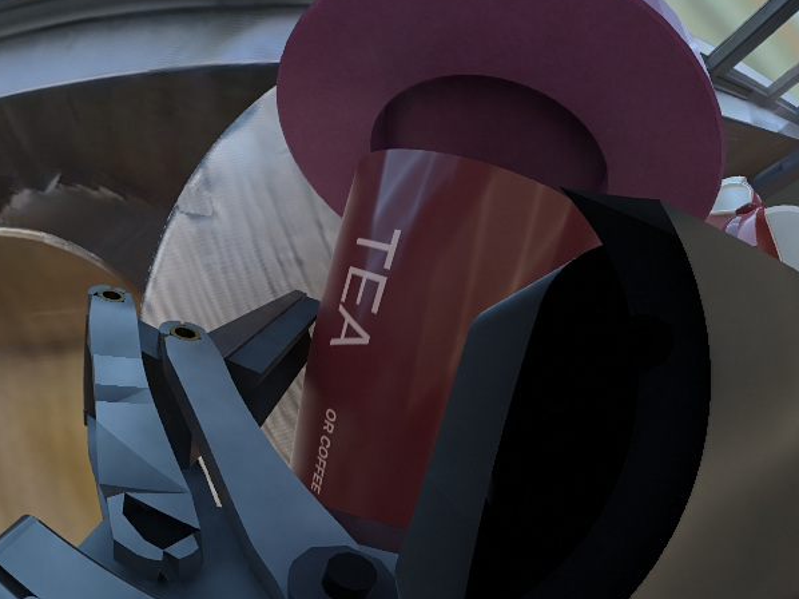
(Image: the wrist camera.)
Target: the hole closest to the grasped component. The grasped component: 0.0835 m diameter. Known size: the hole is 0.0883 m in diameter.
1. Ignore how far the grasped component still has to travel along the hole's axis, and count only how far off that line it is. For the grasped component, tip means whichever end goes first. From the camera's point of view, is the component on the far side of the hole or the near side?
The near side
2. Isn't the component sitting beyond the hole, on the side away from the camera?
No
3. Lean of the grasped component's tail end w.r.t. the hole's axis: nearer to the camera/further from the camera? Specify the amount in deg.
further, 22 degrees
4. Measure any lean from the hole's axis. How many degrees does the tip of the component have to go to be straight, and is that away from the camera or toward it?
22°, away from the camera
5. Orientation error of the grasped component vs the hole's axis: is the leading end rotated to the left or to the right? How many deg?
right, 1 degree
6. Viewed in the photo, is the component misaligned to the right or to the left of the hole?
Right
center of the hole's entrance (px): (484, 178)
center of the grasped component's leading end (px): (480, 211)
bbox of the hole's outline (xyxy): [371, 74, 608, 248]
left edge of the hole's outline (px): (370, 147)
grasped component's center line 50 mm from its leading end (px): (431, 360)
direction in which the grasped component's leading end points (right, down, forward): [0.31, -0.93, 0.18]
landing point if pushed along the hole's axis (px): (492, 169)
